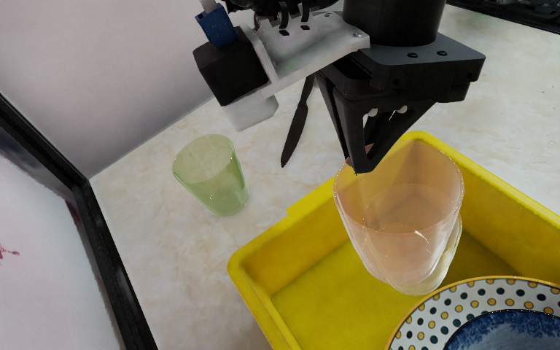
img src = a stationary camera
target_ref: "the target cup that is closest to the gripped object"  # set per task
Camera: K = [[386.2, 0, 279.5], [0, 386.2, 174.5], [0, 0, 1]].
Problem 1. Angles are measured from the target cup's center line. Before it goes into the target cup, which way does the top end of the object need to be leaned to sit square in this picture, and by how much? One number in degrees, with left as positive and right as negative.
2°
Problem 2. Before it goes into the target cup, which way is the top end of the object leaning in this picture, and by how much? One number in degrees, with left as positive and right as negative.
-2°
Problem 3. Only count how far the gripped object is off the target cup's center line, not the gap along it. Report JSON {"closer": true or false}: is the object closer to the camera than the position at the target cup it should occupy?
{"closer": true}
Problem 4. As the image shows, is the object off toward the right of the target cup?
No
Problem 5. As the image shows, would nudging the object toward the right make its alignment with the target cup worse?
No
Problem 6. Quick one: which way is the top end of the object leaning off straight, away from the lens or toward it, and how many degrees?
Away from the lens, 2°
